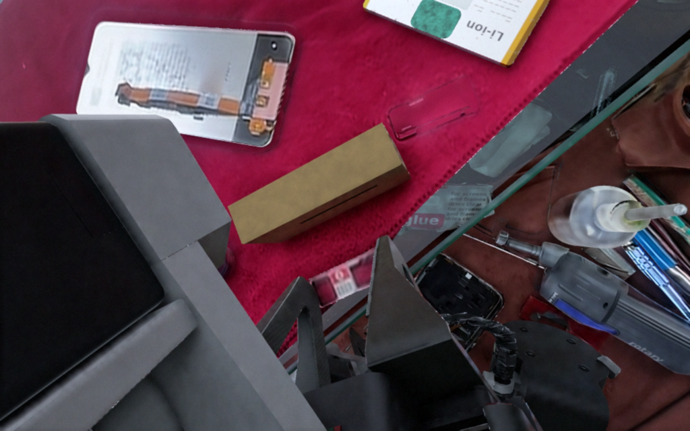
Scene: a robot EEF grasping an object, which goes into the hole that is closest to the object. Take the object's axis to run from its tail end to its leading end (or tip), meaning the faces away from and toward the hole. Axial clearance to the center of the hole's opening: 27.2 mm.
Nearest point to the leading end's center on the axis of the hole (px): (359, 255)
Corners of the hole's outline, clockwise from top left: (298, 223), (376, 184), (377, 185), (301, 223)
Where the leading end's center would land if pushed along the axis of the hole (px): (322, 208)
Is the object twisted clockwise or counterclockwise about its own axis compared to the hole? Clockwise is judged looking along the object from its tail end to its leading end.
Counterclockwise
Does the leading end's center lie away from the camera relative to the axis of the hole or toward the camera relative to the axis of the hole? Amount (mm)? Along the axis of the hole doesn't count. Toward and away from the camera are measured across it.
Can't tell exactly from this view: probably between 8.0 mm toward and 3.0 mm away. I'd look again from closer, or from another side.
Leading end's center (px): (345, 260)
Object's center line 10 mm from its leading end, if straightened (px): (353, 280)
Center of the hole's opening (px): (337, 205)
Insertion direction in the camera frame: [-0.40, -0.90, 0.17]
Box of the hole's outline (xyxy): [298, 184, 377, 223]
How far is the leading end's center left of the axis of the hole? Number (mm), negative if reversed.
+7.2
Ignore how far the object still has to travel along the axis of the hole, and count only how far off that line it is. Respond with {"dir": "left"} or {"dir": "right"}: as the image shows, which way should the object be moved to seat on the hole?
{"dir": "right"}
